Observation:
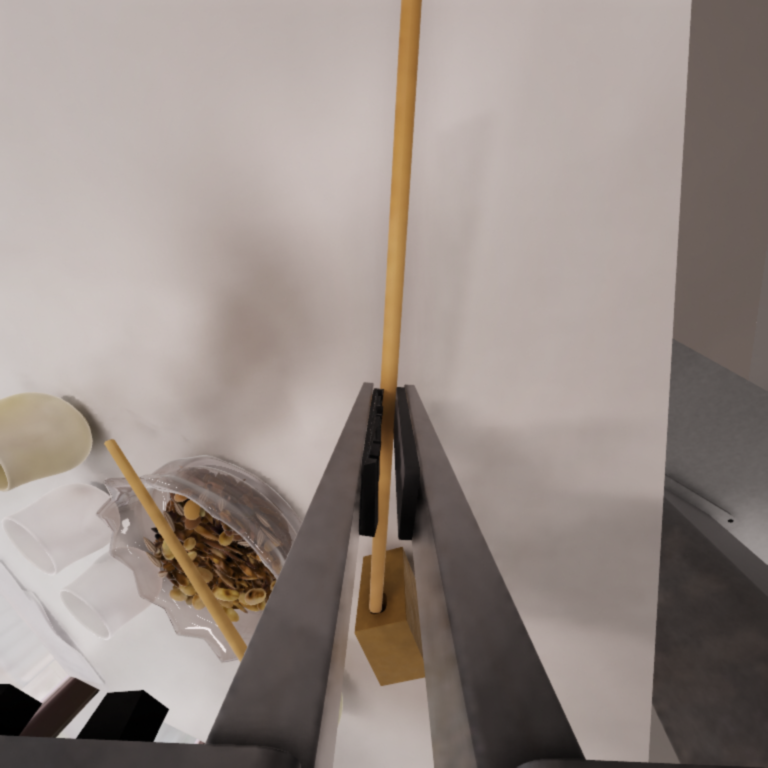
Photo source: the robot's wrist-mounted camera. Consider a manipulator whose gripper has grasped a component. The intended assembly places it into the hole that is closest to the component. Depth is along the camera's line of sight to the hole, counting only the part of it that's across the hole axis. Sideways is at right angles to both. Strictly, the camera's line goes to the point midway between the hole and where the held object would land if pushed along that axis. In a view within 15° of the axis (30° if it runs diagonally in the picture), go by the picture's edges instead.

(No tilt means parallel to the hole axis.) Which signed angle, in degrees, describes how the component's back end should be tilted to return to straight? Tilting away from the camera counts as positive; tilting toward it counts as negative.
+16°

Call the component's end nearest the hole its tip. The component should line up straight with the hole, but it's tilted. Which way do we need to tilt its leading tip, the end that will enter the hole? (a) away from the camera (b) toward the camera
b

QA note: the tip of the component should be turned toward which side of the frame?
Right

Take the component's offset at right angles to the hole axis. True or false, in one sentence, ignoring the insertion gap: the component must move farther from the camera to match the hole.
True, it must move farther from the camera.

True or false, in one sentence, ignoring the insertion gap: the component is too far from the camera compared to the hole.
False, it is not too far from the camera.

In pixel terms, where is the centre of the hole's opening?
(378, 603)

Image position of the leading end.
(375, 606)

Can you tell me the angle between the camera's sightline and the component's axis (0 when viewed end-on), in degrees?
28°

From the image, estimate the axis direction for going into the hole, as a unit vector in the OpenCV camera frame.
[0.32, 0.92, 0.21]

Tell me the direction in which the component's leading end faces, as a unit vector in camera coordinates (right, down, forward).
[-0.05, 0.94, 0.34]

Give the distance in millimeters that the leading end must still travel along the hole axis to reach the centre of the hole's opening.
2.0 mm

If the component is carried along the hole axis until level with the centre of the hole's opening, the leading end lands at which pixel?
(376, 608)
